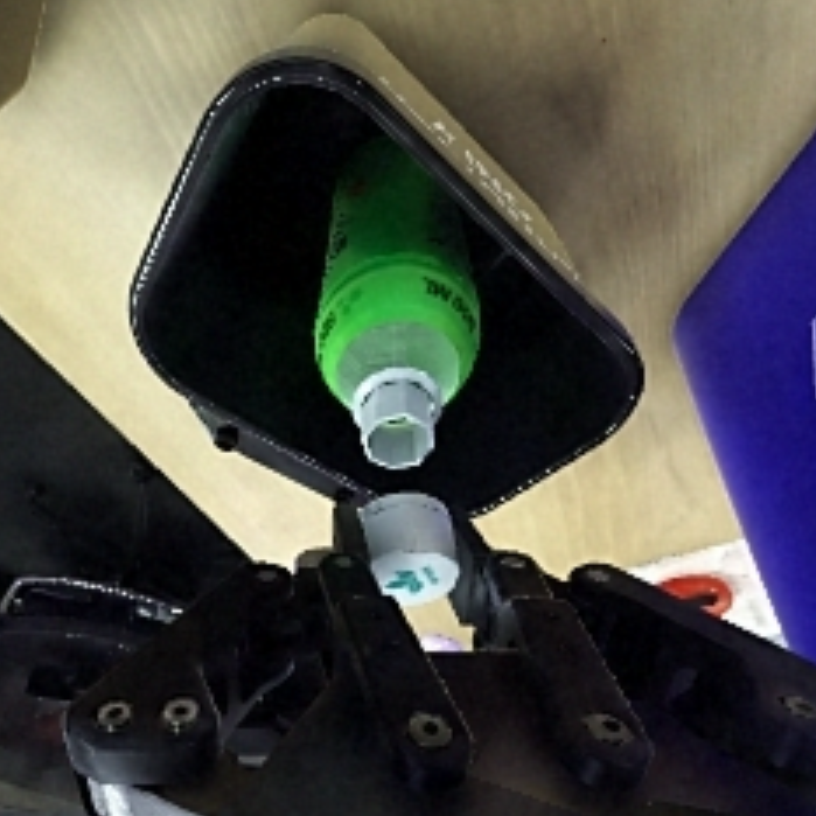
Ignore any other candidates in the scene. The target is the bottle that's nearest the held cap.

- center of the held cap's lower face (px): (400, 524)
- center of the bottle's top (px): (397, 443)
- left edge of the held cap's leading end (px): (351, 529)
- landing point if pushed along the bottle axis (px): (398, 454)
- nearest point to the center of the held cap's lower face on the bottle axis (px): (399, 512)
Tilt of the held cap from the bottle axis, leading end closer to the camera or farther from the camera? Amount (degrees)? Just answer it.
2° closer
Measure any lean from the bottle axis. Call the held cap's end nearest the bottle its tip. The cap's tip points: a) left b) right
a
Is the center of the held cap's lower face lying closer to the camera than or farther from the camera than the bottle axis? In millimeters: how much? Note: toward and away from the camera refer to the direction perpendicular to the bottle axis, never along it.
5.3 mm farther
